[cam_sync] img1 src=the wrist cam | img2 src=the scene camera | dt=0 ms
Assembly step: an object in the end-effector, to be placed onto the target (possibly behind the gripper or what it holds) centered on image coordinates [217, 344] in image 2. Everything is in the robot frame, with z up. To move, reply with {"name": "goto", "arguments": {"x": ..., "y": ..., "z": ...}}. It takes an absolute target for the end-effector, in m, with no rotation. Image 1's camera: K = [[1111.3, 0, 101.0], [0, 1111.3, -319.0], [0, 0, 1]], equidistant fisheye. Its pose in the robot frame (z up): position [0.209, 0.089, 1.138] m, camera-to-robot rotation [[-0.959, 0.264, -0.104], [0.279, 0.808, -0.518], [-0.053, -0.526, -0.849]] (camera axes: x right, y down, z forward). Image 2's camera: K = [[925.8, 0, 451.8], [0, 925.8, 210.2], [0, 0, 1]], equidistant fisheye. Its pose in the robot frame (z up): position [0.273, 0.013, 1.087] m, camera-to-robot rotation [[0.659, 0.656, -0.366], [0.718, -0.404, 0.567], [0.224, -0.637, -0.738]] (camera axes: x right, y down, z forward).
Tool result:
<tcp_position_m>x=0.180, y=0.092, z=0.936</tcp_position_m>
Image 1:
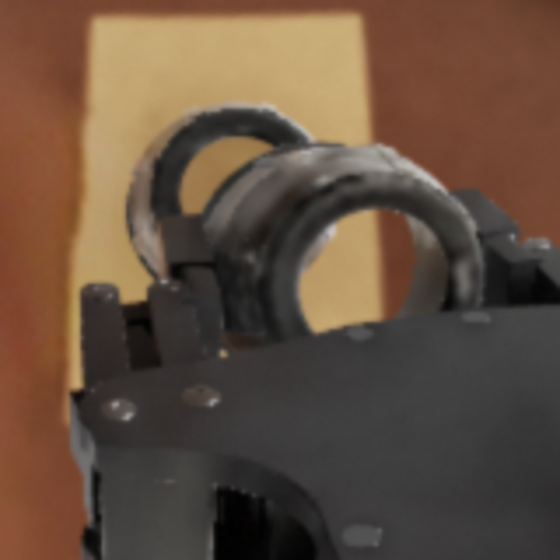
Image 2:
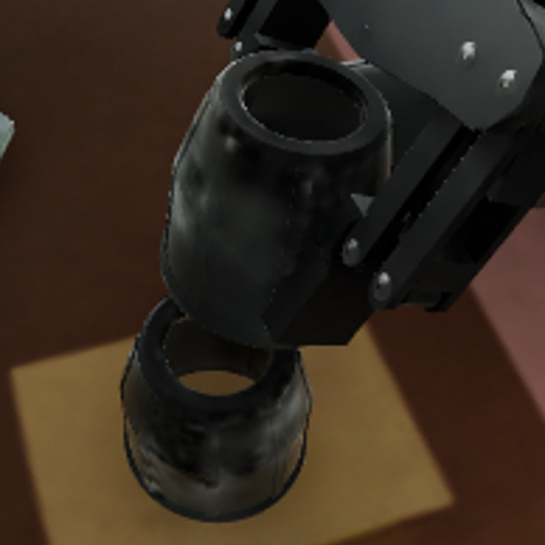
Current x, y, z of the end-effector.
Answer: x=0.180, y=0.092, z=0.936
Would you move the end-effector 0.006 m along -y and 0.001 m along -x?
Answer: {"name": "goto", "arguments": {"x": 0.179, "y": 0.086, "z": 0.936}}
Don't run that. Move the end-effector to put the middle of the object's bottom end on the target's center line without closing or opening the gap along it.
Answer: {"name": "goto", "arguments": {"x": 0.188, "y": 0.074, "z": 0.936}}
